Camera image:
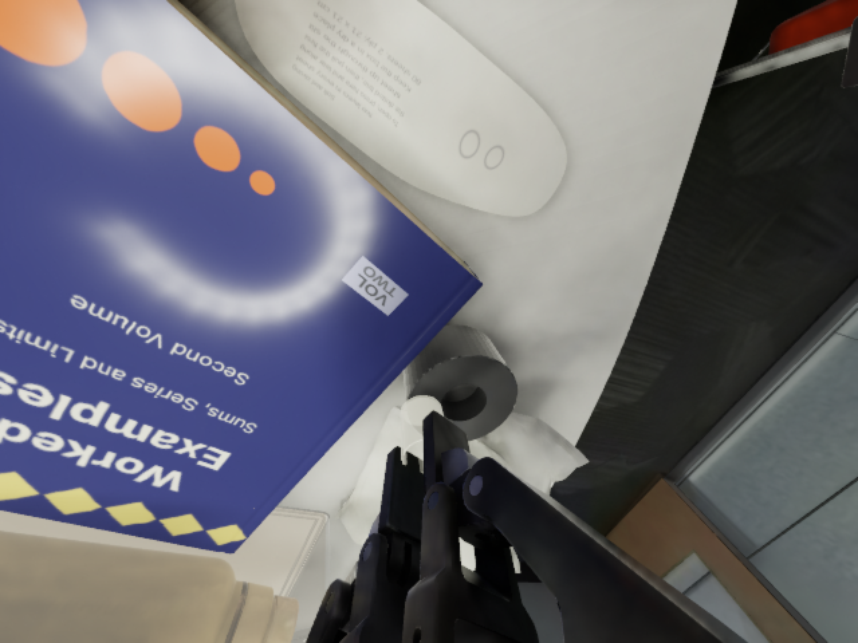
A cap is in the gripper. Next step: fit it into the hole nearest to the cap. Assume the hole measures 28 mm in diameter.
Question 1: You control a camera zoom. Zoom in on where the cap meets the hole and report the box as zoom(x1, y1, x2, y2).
zoom(260, 310, 510, 560)
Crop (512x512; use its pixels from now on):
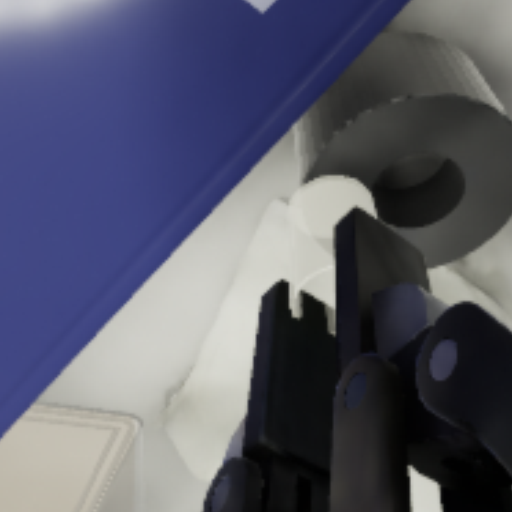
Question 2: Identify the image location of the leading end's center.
(330, 206)
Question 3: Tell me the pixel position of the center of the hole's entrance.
(418, 192)
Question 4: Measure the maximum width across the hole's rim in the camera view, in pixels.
97 px
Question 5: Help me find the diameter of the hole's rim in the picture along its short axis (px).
72 px
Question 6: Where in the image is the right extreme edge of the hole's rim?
(465, 179)
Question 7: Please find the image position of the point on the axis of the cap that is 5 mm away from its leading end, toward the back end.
(332, 220)
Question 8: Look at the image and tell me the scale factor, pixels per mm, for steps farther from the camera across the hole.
2.6
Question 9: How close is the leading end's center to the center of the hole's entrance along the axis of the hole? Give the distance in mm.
7.4 mm
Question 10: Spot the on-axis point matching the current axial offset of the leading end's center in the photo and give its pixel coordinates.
(424, 210)
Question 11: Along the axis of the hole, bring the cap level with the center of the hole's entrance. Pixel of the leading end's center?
(327, 187)
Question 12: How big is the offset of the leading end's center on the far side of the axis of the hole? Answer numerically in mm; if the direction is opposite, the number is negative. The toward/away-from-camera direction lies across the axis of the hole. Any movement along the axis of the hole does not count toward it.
-10.6
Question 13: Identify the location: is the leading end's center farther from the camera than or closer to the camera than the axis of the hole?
Closer
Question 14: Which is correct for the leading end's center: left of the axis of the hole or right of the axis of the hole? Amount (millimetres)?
Left, 24.4 mm
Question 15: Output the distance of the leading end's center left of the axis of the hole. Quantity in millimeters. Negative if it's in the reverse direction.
24.4
